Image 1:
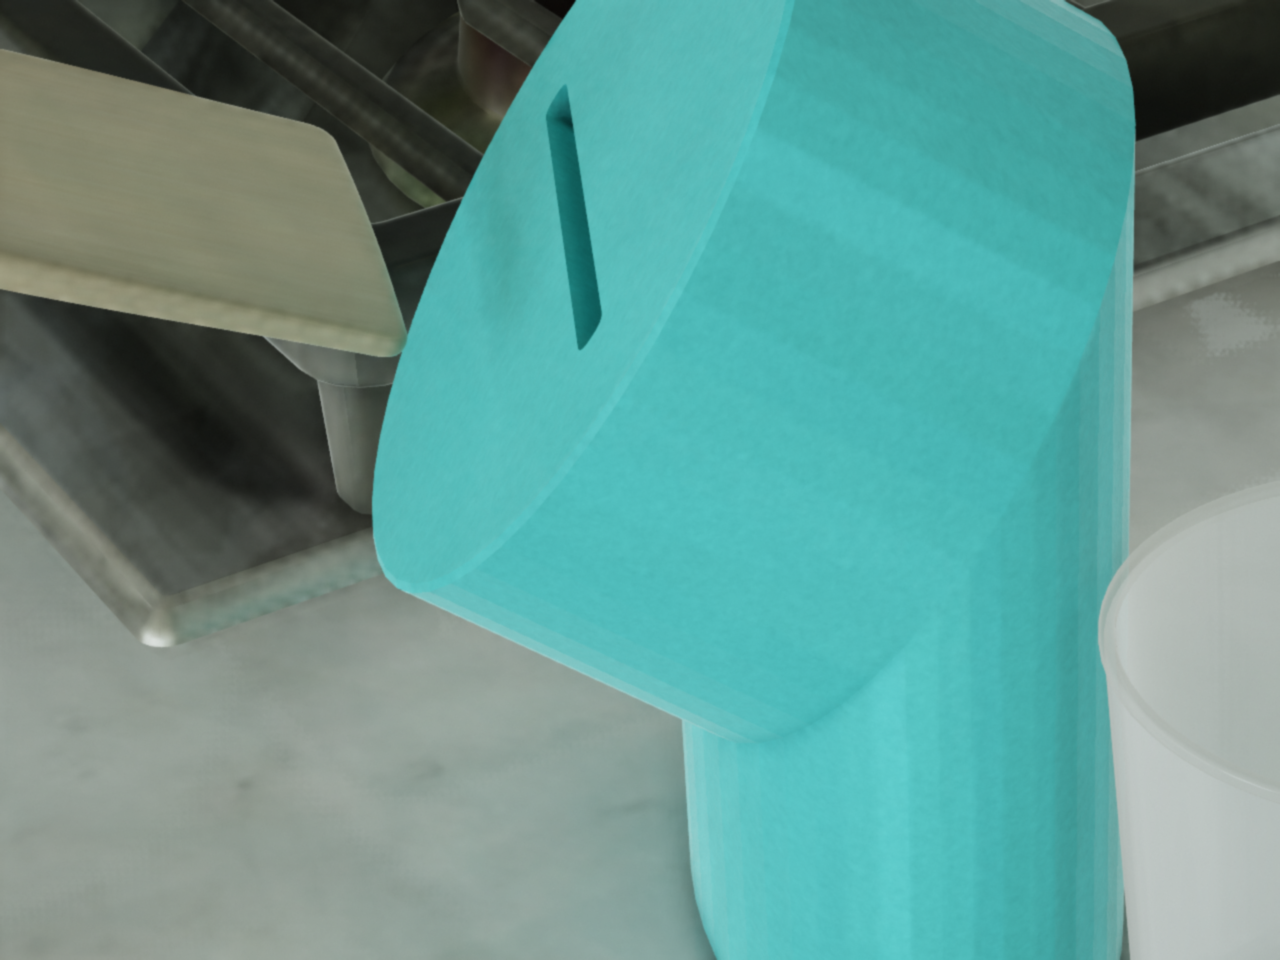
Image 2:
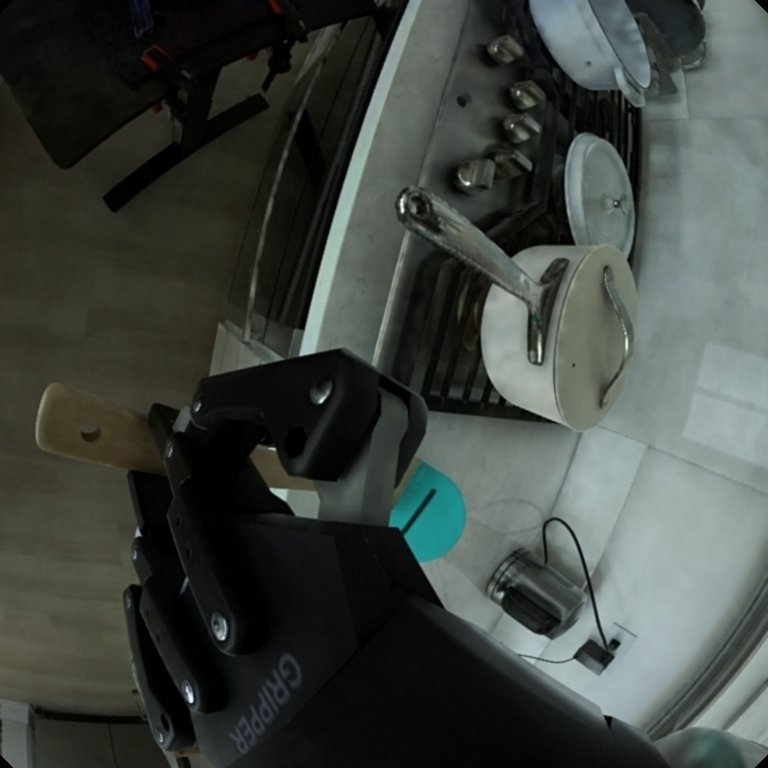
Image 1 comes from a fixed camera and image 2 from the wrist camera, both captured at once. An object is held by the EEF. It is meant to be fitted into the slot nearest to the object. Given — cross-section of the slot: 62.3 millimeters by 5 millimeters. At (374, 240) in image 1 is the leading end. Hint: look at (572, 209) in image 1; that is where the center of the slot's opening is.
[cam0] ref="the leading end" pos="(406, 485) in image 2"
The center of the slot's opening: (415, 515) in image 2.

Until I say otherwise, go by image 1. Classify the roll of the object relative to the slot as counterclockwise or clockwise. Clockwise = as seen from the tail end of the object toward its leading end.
Counterclockwise
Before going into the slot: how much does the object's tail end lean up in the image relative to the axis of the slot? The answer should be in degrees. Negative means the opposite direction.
-15
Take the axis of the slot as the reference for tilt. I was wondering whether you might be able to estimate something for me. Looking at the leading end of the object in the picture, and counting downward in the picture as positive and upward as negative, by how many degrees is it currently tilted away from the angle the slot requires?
-15°
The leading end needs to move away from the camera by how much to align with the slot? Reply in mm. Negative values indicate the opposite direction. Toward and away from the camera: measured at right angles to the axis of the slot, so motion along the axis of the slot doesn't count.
-26
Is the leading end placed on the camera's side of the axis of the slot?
No
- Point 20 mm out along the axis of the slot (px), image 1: (421, 132)
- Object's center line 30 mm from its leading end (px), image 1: (134, 192)
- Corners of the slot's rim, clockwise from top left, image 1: (566, 79), (602, 319), (579, 355), (545, 112)
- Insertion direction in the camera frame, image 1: [0.85, 0.41, 0.33]
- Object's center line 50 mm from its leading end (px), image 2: (381, 483)
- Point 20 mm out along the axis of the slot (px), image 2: (412, 516)
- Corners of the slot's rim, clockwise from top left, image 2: (432, 487), (436, 490), (399, 541), (394, 538)
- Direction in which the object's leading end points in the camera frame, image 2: [0.46, 0.28, 0.84]
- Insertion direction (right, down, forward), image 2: [0.22, 0.29, 0.93]
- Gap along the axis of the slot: 13 mm
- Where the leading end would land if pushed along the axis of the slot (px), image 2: (408, 485)
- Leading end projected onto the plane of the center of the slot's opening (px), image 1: (466, 286)
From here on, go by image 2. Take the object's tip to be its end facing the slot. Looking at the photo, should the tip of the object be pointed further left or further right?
It should be pointed further left.
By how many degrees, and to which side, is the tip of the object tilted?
15° to the right
